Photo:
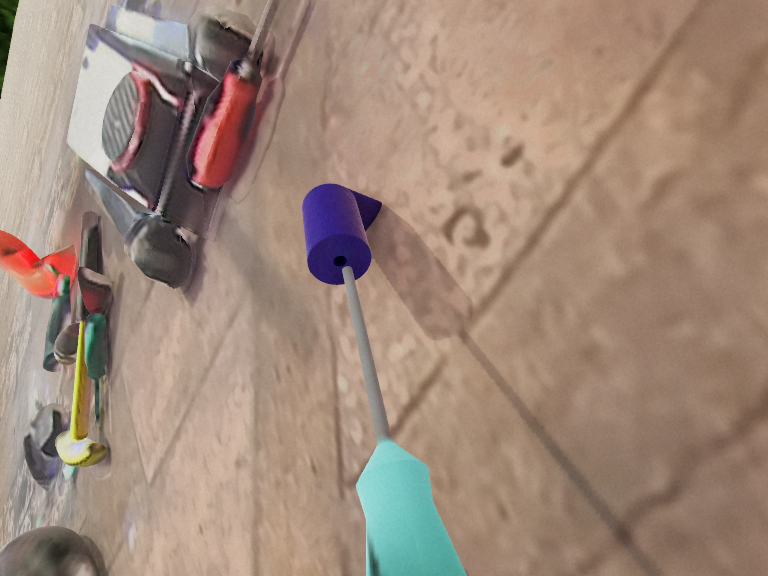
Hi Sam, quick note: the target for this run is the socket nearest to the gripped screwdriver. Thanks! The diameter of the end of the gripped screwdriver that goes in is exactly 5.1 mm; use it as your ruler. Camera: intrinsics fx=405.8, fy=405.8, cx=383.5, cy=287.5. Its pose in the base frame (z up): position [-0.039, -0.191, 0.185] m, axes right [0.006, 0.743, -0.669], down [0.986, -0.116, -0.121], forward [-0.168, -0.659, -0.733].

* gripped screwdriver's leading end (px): (347, 270)
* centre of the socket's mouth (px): (340, 261)
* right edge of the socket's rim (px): (346, 259)
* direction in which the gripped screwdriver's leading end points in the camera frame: [-0.20, -0.63, 0.75]
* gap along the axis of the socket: 8 mm
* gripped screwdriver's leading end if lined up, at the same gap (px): (342, 271)
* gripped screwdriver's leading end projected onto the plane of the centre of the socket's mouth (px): (345, 260)
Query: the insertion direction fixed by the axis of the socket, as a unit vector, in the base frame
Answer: [-0.78, -0.54, -0.32]
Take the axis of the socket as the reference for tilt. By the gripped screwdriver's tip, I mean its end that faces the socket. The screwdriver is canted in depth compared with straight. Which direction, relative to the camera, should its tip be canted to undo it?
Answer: Toward the camera
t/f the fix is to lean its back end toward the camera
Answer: false
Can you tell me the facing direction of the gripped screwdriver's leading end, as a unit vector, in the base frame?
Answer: [-0.75, -0.57, -0.34]
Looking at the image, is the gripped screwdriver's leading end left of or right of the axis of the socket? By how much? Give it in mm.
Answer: right, 3 mm
